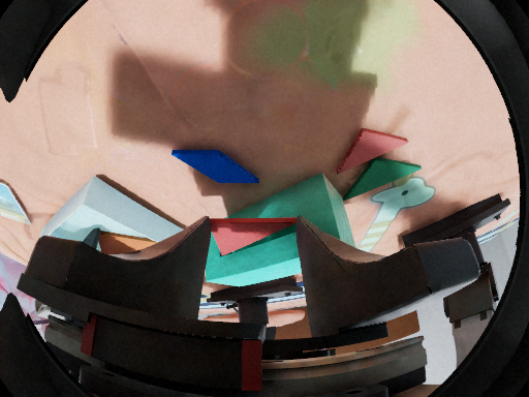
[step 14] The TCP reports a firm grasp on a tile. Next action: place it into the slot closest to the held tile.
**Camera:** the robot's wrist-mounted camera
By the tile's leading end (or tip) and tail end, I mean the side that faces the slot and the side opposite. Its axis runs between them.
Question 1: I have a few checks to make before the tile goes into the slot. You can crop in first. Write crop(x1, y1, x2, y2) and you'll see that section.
crop(170, 150, 340, 320)
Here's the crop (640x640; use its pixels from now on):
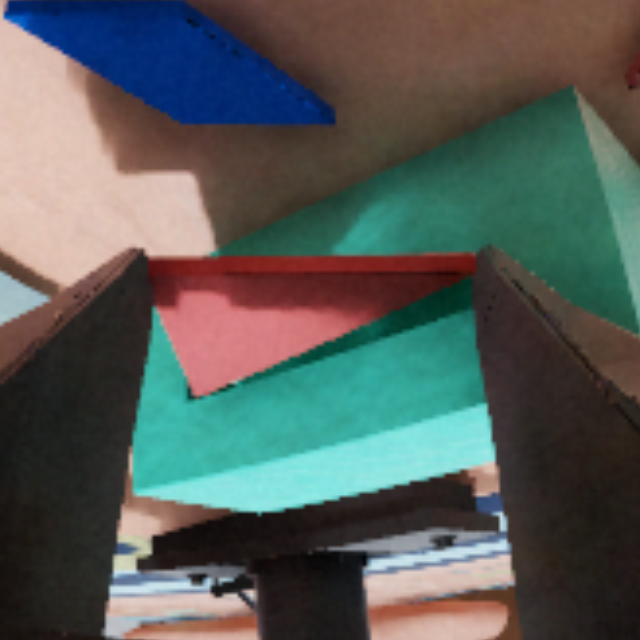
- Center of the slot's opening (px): (326,339)
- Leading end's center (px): (316,338)
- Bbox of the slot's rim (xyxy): [185, 254, 512, 403]
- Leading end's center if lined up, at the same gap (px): (306,331)
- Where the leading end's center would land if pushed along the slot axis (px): (336,345)
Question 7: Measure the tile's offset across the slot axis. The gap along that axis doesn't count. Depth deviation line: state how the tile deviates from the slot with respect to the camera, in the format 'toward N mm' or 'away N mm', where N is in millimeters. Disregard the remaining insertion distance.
toward 3.3 mm
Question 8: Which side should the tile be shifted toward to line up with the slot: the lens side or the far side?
the far side
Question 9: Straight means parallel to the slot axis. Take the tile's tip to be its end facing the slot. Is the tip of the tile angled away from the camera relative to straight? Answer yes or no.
no
